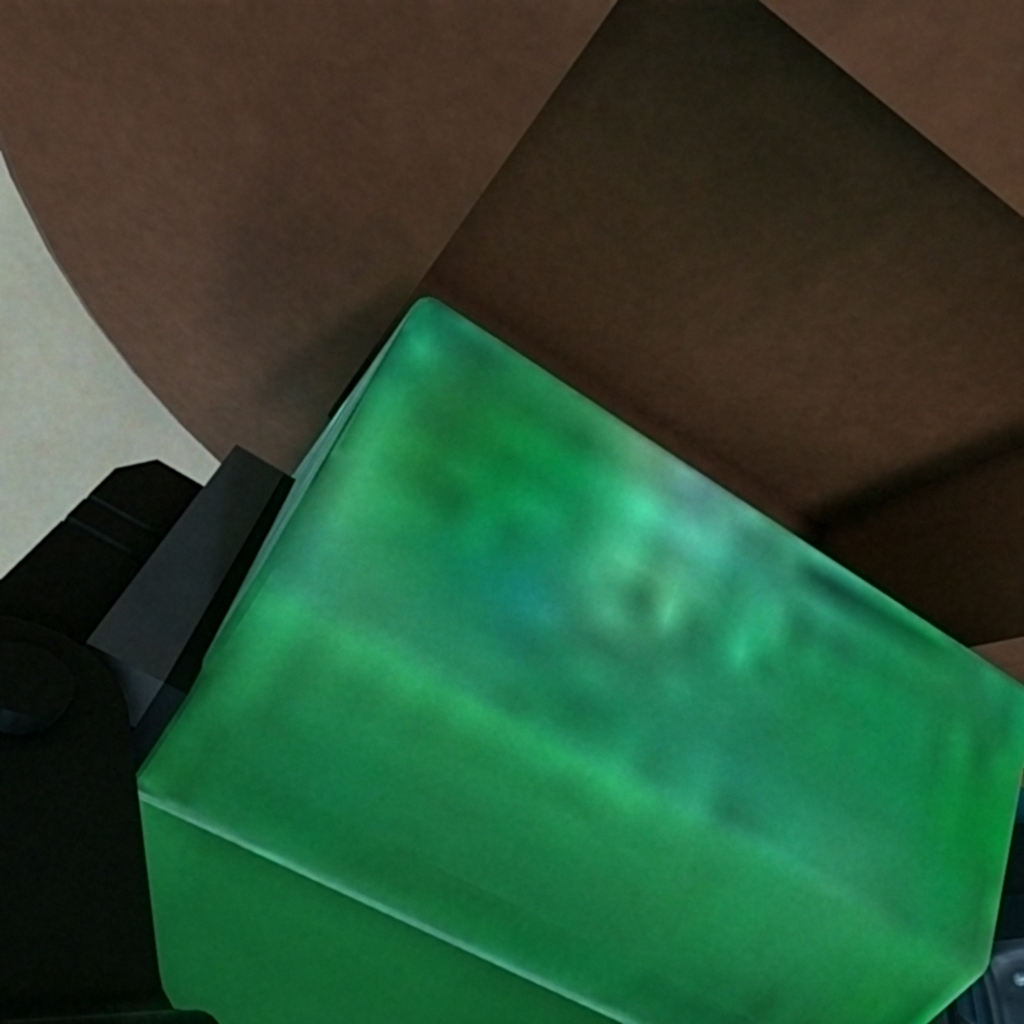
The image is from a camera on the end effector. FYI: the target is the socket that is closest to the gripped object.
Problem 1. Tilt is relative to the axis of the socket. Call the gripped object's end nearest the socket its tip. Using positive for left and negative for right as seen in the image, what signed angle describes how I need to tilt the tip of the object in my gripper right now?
3.3°
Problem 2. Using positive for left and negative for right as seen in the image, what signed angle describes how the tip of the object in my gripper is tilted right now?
-3.3°
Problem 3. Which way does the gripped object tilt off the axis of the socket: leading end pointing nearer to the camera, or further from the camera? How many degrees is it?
Nearer, 3.0°
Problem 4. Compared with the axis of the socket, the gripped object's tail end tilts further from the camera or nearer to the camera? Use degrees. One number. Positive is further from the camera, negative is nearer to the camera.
3.0
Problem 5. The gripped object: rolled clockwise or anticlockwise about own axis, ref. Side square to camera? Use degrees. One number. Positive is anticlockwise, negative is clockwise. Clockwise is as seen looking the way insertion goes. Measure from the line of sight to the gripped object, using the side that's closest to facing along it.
-21.4
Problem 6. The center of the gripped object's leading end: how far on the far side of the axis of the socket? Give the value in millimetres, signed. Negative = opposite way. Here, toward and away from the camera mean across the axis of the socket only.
22.4
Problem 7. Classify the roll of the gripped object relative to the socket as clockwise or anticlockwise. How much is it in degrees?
Anticlockwise, 0.6°
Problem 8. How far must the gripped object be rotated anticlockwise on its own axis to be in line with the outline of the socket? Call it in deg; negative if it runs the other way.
-0.6
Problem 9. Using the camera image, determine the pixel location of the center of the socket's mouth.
(754, 470)
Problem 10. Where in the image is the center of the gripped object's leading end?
(584, 578)
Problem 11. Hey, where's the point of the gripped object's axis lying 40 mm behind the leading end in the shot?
(425, 961)
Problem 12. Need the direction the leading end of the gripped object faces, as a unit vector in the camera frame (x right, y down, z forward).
[0.39, -0.83, 0.40]
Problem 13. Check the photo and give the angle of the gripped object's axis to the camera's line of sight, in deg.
68.2°
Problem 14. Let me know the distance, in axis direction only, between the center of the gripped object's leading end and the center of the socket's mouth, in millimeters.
4.2 mm
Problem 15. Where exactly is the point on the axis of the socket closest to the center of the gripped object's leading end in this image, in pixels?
(744, 510)
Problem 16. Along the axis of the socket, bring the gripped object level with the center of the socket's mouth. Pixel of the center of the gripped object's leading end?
(596, 545)
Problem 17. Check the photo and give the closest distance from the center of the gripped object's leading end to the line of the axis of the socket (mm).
25.5 mm
